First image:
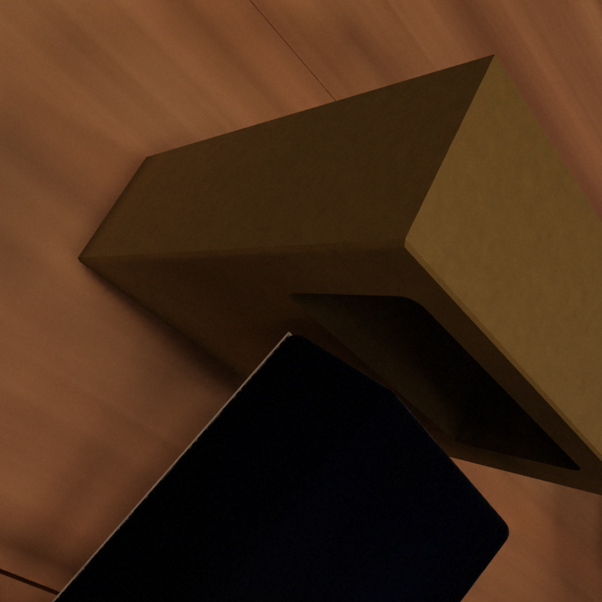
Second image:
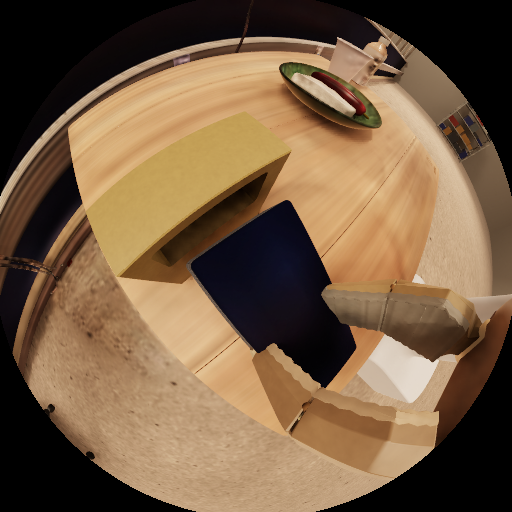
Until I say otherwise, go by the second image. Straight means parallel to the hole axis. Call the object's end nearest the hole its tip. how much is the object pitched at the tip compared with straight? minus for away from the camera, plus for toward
+14°
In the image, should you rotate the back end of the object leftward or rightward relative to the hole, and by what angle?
Rightward, 8°
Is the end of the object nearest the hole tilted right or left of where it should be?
right
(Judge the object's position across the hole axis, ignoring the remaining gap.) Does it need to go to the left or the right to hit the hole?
left
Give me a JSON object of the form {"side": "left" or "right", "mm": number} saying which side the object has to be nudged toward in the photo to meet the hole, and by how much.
{"side": "left", "mm": 5}
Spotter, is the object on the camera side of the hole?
No
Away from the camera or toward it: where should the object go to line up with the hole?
Toward it
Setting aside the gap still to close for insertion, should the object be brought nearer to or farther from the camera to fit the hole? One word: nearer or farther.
nearer
